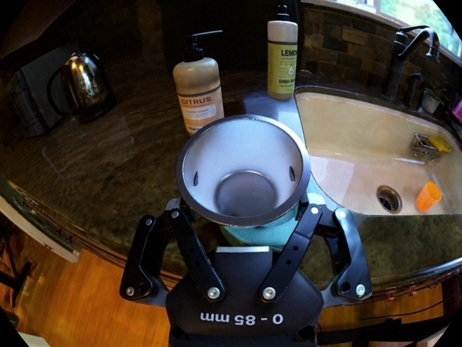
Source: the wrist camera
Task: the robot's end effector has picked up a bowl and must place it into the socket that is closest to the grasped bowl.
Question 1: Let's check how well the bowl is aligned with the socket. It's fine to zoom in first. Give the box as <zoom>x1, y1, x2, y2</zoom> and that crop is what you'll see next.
<zoom>170, 110, 340, 280</zoom>
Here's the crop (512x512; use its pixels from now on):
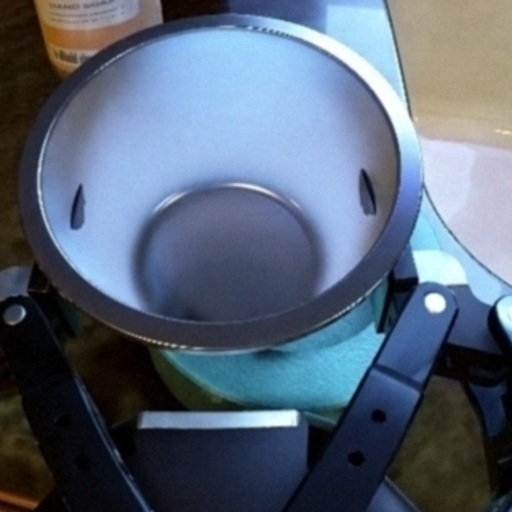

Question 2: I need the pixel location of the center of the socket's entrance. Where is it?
[292, 257]

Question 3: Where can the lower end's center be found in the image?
[227, 261]

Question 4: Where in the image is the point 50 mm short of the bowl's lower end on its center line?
[218, 166]

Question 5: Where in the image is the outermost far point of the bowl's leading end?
[234, 181]

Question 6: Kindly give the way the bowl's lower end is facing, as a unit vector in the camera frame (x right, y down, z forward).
[0.11, 0.54, 0.83]

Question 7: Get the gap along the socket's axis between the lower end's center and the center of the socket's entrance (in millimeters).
6.6 mm

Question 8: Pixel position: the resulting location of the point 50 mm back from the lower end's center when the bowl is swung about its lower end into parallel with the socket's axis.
[223, 139]

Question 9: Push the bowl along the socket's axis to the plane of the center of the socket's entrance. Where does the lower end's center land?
[227, 273]

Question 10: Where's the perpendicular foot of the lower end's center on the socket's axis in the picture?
[294, 245]

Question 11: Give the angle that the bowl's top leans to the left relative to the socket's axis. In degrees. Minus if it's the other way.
0.6

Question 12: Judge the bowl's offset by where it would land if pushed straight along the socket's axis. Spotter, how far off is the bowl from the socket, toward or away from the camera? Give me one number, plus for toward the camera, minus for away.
+7.4 mm

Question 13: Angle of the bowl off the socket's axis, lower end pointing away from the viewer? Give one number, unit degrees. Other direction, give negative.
9.9
